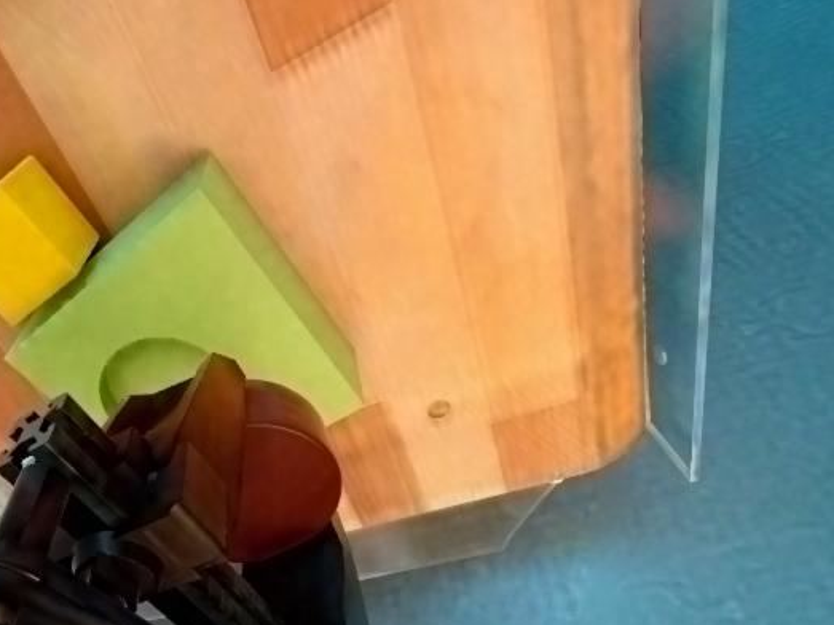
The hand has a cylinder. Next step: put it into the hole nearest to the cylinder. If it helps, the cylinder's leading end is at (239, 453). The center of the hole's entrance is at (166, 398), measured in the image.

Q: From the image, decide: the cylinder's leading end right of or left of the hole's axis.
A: right

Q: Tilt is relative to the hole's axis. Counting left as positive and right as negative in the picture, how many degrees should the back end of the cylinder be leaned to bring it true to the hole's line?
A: 7°

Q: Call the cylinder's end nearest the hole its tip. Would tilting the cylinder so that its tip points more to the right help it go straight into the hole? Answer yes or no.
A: yes

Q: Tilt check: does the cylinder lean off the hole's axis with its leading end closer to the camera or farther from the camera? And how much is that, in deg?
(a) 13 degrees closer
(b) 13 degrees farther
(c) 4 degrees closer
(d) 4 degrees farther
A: d

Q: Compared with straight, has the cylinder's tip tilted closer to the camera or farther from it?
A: Farther from the camera.

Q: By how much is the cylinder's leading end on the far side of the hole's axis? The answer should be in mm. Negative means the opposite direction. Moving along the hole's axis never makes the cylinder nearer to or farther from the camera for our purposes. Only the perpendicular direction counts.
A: -18.6

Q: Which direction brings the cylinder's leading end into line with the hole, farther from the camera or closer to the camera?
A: farther
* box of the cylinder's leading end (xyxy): [152, 376, 327, 515]
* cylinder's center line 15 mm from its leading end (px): (246, 496)
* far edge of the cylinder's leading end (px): (225, 515)
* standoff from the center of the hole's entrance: 41.3 mm
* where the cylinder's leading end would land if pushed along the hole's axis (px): (247, 359)
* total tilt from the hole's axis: 8 degrees
